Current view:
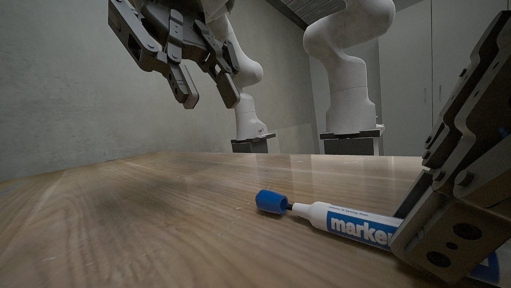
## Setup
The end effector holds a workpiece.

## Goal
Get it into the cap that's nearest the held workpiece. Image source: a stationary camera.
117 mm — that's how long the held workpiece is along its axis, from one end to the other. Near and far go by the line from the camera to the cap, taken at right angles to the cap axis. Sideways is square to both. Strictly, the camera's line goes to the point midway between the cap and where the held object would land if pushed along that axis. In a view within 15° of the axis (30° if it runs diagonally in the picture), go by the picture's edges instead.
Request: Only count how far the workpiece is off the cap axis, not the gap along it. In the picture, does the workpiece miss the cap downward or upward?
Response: It misses downward in the picture.
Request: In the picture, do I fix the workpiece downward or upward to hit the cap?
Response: Fix it upward in the picture.
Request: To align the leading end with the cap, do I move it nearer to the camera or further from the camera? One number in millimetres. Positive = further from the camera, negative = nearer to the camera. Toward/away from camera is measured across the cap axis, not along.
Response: -1
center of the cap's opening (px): [283, 204]
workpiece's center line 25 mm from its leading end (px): [314, 214]
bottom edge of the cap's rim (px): [282, 211]
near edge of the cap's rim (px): [280, 203]
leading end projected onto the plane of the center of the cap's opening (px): [284, 206]
